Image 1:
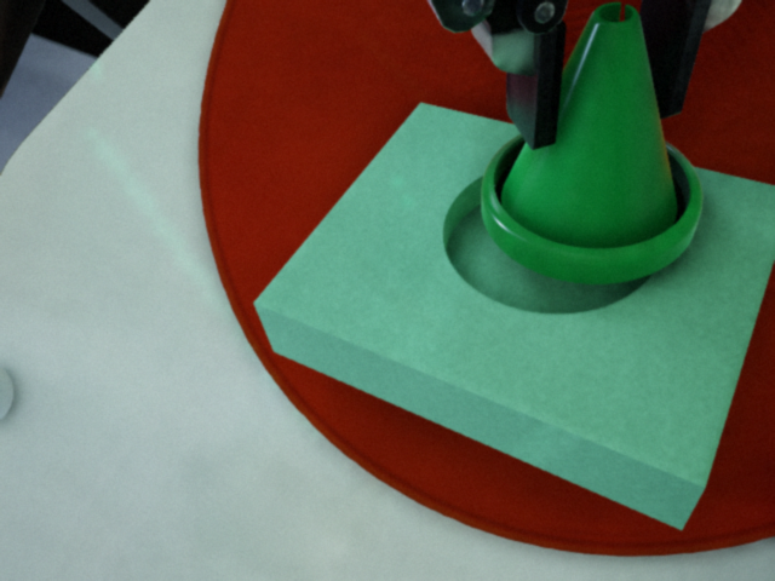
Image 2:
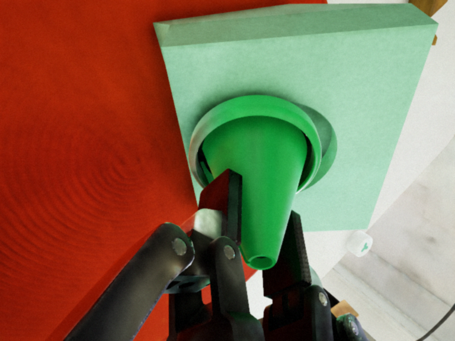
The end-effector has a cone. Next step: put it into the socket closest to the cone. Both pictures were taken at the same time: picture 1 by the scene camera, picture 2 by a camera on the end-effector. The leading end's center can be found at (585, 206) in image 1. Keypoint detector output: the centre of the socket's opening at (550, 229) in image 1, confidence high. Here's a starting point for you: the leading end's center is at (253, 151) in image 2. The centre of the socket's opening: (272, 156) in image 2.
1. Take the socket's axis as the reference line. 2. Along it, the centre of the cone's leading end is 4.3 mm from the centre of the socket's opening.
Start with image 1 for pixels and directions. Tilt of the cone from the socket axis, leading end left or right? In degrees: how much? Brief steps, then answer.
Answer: Leading end at (585, 206)
50 mm back along its center line: (605, 76)
If it were straight, that would be at (603, 77)
The difference has a component of 2.0 px right
At about 3.67 px/mm, that's 2.0 / 3.67 = 0.5 mm
Its rear end leans asin(0.5 / 50) = 1° that way, so its leading end points left
Answer: 1° left
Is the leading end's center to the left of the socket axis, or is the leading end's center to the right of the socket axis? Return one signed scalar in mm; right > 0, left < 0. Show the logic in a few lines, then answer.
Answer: Leading end at (585, 206), socket at (550, 229)
Gap along the axis ≈ 4.3 mm
Pushed straight in, it lands at (584, 215)
Its miss has a component of 32.5 px right
Scale that way ≈ 3.02 px/mm
Offset = 32.5 / 3.02 = 10.8 mm
Answer: 10.8
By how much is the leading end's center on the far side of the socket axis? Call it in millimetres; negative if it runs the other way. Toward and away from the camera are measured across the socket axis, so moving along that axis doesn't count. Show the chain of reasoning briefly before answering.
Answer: Image 1: leading end at (585, 206), socket at (550, 229)
Image 2: leading end at (253, 151), socket at (272, 156)
Let g be the gap along the axis, d the offset away from image 1's camera, and s the offset to the right in image 1
s ≈ 10.8 mm
In image 1 it looks 8.4 mm out along the axis: 0.71 g + 0.71 d - 0.02 s = 8.4
In image 2 it looks -9.6 mm across the axis (right is positive): -0.99 d - 0.16 s = -9.6
Solving: g = 4.2 mm, d = 8.0 mm
Answer: 8.0
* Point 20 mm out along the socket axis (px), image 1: (554, 184)
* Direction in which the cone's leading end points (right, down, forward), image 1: [0.10, 0.64, 0.76]
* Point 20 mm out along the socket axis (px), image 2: (275, 180)
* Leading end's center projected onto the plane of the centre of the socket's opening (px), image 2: (253, 146)
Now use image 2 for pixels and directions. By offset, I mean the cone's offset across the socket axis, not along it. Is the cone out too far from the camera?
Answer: No
